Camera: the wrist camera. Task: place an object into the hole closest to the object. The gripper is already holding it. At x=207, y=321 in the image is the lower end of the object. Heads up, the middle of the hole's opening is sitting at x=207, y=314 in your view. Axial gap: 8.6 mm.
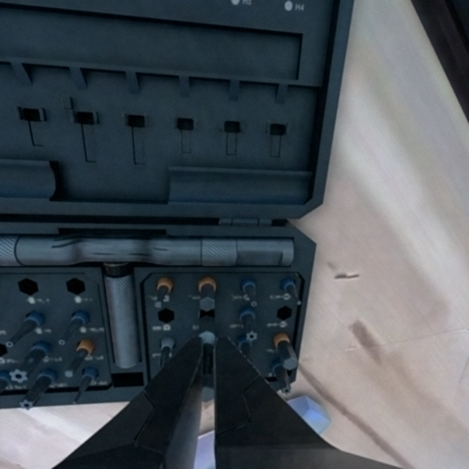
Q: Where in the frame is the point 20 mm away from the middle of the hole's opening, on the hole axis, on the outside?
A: x=206, y=348
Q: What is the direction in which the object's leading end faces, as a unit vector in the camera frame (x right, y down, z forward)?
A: [-0.10, -0.32, 0.94]
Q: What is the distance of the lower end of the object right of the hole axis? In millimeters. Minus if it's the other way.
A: 0.0
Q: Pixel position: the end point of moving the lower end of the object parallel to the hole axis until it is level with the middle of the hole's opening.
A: x=207, y=309
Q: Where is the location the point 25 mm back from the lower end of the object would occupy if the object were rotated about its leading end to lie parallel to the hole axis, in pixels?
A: x=206, y=372
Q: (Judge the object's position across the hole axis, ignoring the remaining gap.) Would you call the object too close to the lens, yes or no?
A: Yes
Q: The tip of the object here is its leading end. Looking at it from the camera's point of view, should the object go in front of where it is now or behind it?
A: behind
